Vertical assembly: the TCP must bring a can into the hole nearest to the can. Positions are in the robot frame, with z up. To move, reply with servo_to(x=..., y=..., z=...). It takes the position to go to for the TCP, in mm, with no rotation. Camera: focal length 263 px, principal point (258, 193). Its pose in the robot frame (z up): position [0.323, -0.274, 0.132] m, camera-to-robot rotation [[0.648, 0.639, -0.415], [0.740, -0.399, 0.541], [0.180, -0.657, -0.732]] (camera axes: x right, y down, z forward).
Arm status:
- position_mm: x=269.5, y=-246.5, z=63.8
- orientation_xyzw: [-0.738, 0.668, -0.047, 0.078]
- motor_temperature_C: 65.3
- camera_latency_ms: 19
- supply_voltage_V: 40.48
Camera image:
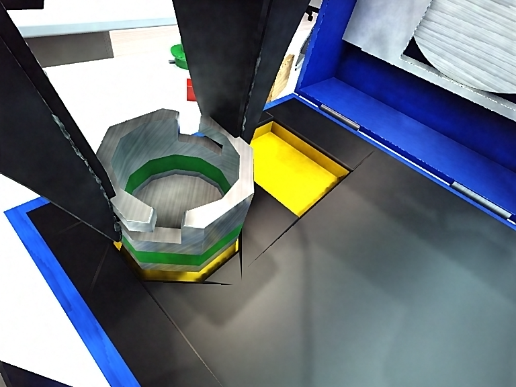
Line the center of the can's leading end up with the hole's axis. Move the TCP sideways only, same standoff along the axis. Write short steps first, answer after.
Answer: Now at x=269.5, y=-246.5, z=63.8
Move by x=0.1, y=0.3, z=0.0
x: 269.5 + 0.1 = 269.6
y: -246.5 + 0.3 = -246.2
z: 63.8 + 0.0 = 63.8
So: servo_to(x=269.6, y=-246.2, z=63.8)
